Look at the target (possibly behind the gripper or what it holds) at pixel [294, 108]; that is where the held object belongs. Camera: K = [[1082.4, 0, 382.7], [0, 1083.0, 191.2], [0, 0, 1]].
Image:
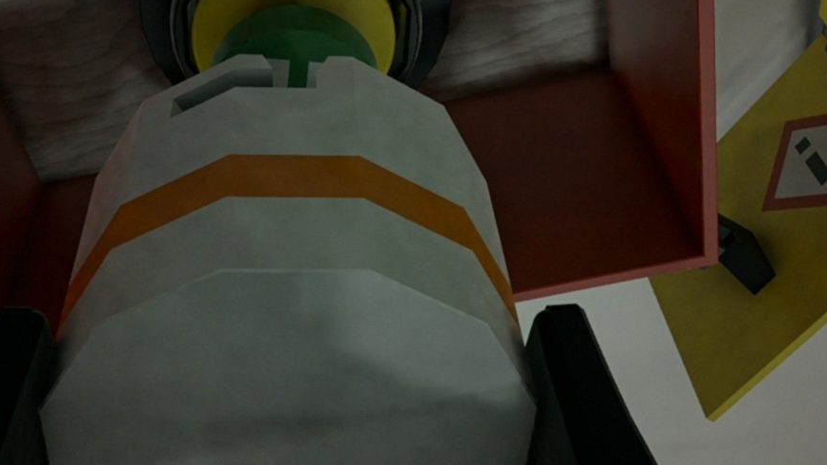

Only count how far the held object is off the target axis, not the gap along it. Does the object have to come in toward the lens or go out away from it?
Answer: in
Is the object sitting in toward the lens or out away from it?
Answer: out
